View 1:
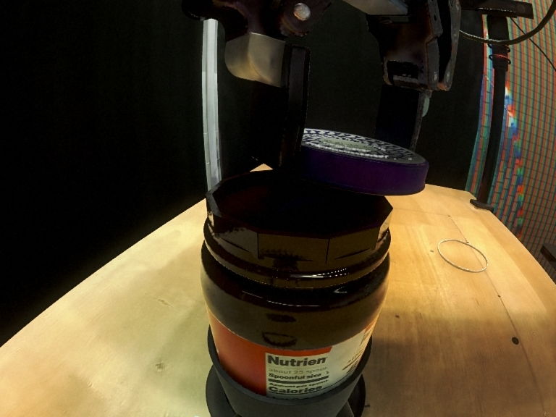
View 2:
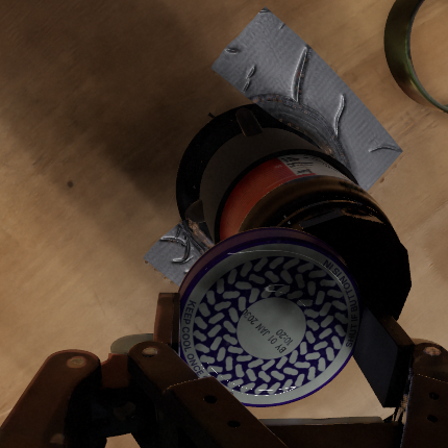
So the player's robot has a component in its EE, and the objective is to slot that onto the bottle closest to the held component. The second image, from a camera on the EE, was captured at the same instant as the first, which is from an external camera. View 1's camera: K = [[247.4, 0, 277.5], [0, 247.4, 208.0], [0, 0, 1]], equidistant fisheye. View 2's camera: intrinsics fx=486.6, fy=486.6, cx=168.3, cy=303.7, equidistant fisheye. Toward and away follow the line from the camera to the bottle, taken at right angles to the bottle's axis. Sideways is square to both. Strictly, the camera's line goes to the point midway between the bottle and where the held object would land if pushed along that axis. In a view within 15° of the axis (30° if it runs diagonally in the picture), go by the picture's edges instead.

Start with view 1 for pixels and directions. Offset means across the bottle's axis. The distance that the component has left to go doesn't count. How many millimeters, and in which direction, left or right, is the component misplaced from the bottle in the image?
15 mm, right
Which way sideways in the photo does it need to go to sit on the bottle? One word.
left
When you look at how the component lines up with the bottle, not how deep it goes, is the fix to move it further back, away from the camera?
No
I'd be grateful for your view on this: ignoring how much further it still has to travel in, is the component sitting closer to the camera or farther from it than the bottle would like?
farther
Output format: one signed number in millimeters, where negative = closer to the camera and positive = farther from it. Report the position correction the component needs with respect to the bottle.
-24
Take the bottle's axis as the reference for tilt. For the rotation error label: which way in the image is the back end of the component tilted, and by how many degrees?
Right, 4°
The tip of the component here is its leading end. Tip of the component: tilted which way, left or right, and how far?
4° to the left
